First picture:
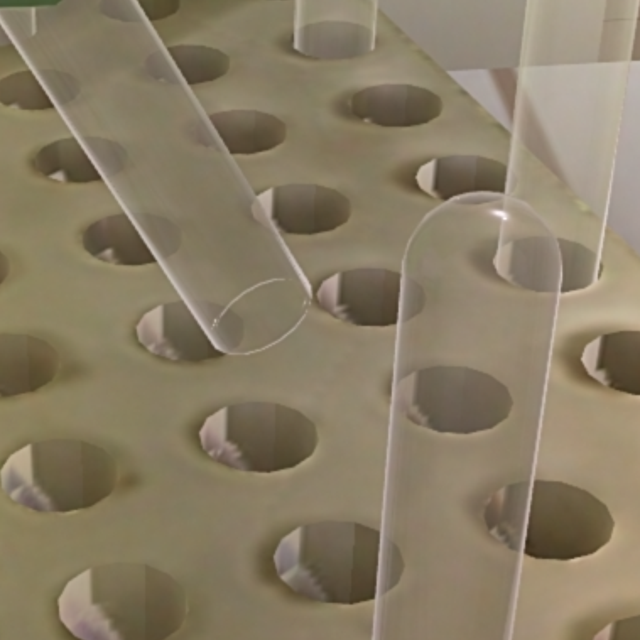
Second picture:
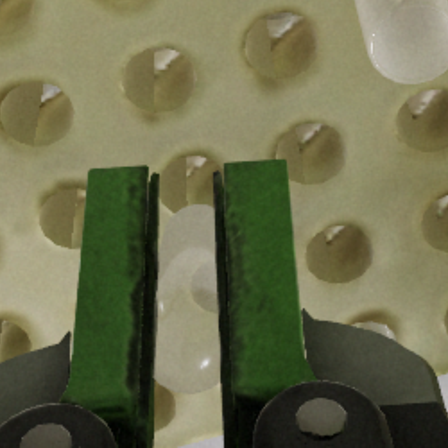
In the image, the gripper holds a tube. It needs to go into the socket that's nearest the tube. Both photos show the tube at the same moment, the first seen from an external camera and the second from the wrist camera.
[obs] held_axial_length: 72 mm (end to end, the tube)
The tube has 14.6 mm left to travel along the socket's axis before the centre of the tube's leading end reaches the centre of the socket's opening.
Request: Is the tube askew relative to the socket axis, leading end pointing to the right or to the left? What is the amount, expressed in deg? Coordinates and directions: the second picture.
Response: 1.2° right

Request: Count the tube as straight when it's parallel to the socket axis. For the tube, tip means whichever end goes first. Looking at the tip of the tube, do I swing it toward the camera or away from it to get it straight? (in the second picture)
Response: Toward

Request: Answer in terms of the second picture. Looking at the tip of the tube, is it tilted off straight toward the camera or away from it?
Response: Away

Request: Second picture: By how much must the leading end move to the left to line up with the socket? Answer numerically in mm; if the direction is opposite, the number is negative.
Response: 0.5
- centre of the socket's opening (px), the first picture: (258, 436)
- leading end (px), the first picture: (262, 316)
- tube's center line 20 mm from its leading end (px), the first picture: (167, 168)
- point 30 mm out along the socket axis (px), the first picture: (266, 184)
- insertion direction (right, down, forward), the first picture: [0.07, 0.79, 0.61]
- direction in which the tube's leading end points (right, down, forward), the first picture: [0.53, 0.66, 0.53]
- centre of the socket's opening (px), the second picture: (193, 186)
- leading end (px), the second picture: (198, 240)
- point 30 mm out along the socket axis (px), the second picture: (197, 304)
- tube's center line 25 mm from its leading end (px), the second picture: (195, 268)
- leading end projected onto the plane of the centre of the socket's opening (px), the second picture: (196, 186)
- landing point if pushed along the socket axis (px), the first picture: (258, 433)

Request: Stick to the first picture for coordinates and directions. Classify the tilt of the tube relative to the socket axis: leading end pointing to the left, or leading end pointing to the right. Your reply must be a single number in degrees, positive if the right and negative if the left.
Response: 27.5
